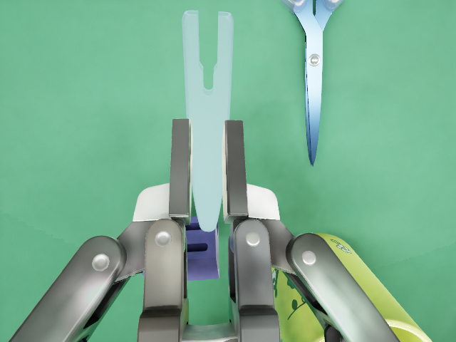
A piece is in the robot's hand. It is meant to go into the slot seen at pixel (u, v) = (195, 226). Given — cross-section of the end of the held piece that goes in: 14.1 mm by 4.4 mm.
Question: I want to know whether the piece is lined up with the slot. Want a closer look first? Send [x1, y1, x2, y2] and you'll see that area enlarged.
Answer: [170, 160, 270, 260]
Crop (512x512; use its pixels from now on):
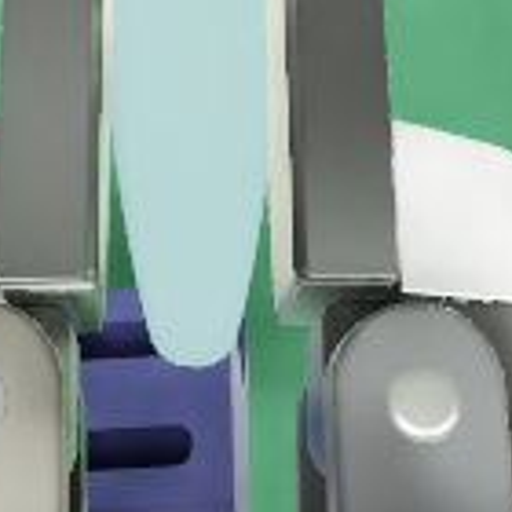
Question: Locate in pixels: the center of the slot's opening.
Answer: [130, 339]
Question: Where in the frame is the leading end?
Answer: [193, 360]
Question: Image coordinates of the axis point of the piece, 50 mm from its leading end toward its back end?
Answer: [194, 33]
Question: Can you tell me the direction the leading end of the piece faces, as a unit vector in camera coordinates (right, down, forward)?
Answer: [-0.05, 0.74, 0.67]
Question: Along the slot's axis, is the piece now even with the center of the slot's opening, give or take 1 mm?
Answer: no
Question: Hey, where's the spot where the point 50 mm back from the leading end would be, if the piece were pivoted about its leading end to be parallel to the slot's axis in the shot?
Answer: [141, 67]
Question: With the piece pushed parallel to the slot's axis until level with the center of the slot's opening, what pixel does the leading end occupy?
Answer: [197, 381]
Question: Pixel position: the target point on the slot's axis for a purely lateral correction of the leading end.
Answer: [125, 318]
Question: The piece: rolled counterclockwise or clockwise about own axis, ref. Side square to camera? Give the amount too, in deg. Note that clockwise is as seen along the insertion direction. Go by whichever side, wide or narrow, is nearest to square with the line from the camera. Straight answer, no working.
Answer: clockwise, 2°
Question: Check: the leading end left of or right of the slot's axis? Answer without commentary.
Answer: right
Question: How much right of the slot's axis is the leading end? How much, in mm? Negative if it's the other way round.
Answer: 6.6
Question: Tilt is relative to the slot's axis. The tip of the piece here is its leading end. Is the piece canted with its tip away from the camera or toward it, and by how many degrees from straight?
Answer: Tip toward the camera, 4°
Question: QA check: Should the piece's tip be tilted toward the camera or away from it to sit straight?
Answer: The tip should be tilted 4° away from the camera.
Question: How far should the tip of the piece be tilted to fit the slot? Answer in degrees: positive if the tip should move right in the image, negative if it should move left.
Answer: +6°
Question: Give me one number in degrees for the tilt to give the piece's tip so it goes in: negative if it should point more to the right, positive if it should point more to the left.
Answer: -6°
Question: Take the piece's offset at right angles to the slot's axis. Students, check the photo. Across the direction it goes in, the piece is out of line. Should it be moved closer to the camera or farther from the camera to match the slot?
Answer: Farther
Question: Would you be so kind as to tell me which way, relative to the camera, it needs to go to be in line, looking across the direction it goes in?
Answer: Away from the camera
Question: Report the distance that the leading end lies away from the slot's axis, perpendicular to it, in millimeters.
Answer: 10.1 mm
